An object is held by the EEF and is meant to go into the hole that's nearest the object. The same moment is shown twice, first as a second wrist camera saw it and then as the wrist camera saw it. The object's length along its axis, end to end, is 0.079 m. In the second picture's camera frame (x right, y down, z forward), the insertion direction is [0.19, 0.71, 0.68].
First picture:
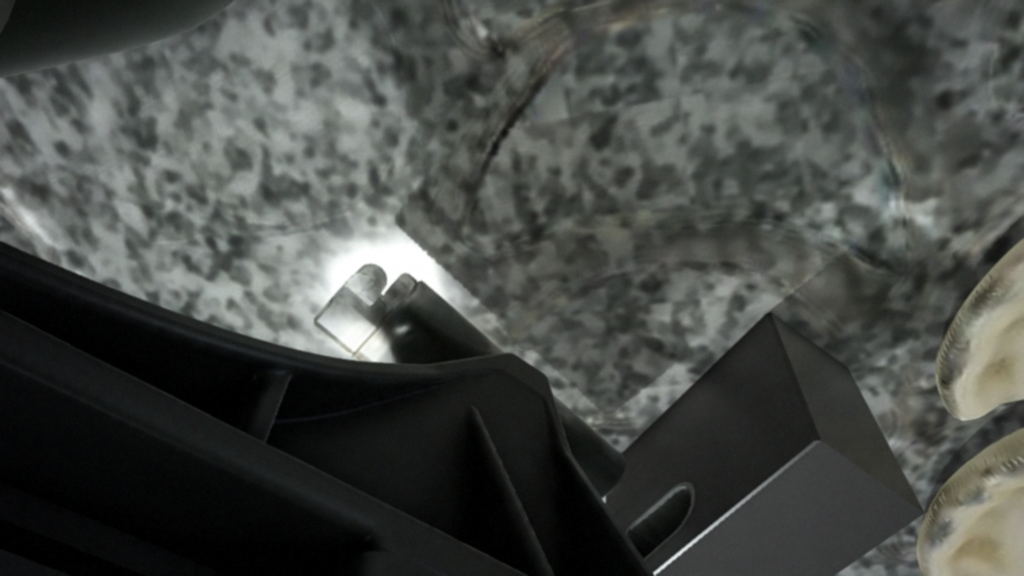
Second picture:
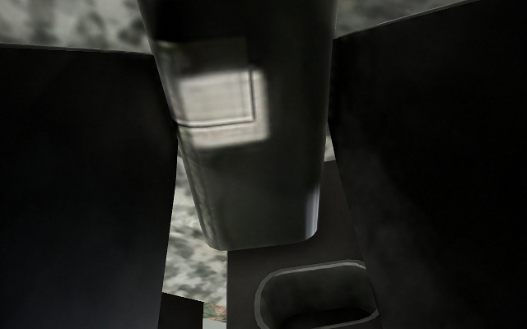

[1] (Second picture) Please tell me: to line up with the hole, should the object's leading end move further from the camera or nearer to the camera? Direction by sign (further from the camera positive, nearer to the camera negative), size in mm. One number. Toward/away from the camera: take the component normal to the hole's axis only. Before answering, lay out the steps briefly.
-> The second picture: leading end at [261, 226], hole at [319, 295]
The first picture: leading end at [594, 491], hole at [654, 527]
Let g be the gap along the axis, d the offset away from the second picture's camera, and s the offset to the right in the second picture
s ≈ -8.0 mm
In the second picture it looks 15.6 mm out along the axis: 0.47 g + 0.88 d + 0.09 s = 15.6
In the first picture it looks 16.4 mm out along the axis: 0.89 g + 0.4 d - 0.22 s = 16.4
Solving: g = 10.7 mm, d = 12.8 mm
Answer: -12.8

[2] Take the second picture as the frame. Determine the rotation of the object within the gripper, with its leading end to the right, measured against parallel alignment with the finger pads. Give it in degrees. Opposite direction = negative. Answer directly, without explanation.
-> -1

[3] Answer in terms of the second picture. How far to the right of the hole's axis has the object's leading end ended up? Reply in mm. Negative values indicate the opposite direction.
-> -8.0

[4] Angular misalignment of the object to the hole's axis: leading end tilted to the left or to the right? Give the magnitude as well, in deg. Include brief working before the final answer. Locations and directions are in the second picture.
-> Leading end at [261, 226]
30 mm back along its center line: [249, 111]
If it were straight, that would be at [223, 113]
The difference has a component of 25.6 px to the right
At about 6.28 px/mm, that's 25.6 / 6.28 = 4.1 mm
Its rear end leans asin(4.1 / 30) = 8° that way, so its leading end points to the left
Answer: 8° left

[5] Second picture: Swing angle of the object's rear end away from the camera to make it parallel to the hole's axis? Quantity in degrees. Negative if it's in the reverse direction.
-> 2

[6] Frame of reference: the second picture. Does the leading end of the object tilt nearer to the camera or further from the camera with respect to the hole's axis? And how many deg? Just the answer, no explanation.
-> 2° further
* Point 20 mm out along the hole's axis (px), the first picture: [583, 480]
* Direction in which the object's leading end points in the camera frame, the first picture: [0.74, 0.65, 0.19]
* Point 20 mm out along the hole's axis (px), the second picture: [308, 238]
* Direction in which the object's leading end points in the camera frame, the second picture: [0.06, 0.72, 0.70]
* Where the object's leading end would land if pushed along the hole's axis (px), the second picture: [270, 254]
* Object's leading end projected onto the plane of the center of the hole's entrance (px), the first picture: [628, 513]

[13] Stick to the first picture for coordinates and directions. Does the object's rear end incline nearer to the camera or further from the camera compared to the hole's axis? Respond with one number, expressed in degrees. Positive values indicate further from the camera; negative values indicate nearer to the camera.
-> -5

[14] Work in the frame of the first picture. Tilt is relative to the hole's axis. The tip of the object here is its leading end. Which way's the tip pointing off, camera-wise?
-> Away from the camera.
